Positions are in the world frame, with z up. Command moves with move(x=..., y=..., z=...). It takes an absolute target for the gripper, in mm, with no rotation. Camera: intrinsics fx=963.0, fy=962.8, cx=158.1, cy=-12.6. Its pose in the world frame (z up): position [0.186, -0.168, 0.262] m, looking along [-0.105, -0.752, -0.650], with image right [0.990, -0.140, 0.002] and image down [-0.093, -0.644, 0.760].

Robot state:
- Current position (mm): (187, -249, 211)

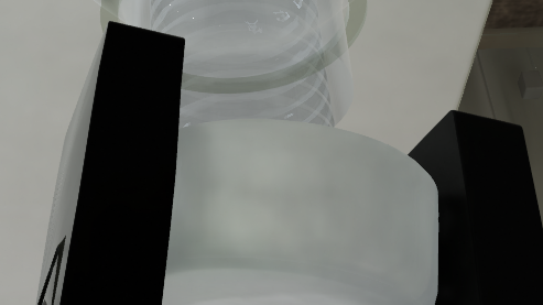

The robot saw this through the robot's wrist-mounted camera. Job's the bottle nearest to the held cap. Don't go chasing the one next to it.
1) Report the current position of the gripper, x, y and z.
(187, -249, 211)

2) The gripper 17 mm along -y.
move(x=187, y=-266, z=211)
